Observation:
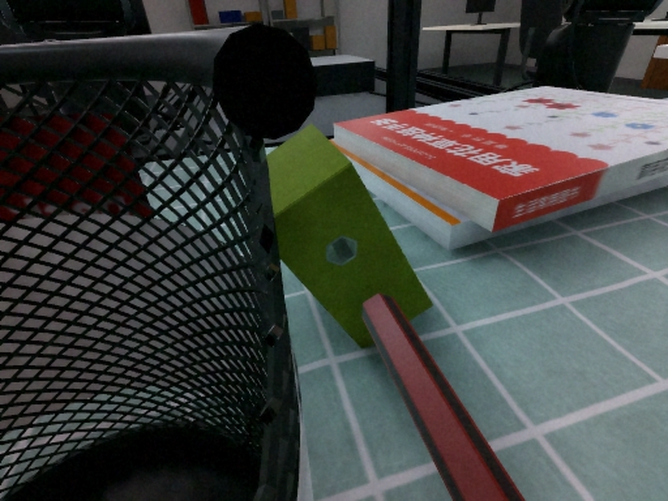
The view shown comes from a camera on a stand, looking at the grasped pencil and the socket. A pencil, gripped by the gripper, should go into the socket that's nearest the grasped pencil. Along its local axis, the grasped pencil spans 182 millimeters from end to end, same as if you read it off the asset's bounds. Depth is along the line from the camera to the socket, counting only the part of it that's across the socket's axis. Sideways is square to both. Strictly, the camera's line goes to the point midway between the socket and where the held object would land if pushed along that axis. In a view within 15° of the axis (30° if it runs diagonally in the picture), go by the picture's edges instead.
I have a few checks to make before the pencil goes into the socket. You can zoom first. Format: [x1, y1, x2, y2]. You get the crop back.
[260, 180, 500, 420]
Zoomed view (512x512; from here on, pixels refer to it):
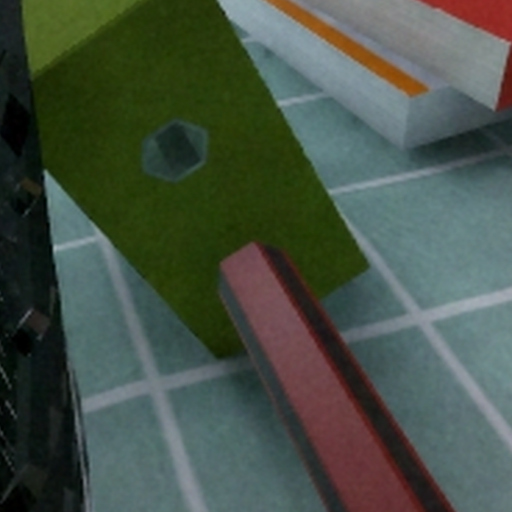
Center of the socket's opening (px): (175, 151)
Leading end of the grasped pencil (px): (251, 271)
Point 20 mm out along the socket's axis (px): (228, 245)
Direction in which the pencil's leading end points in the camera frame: [-0.27, -0.51, 0.82]
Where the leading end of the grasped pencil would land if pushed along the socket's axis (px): (175, 141)
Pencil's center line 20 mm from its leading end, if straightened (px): (345, 434)
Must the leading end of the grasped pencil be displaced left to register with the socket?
Yes
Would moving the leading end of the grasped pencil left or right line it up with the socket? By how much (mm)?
Left, 0.7 mm
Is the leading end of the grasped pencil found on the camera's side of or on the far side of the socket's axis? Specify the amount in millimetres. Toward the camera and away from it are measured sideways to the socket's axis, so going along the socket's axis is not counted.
Camera's side, 1.4 mm
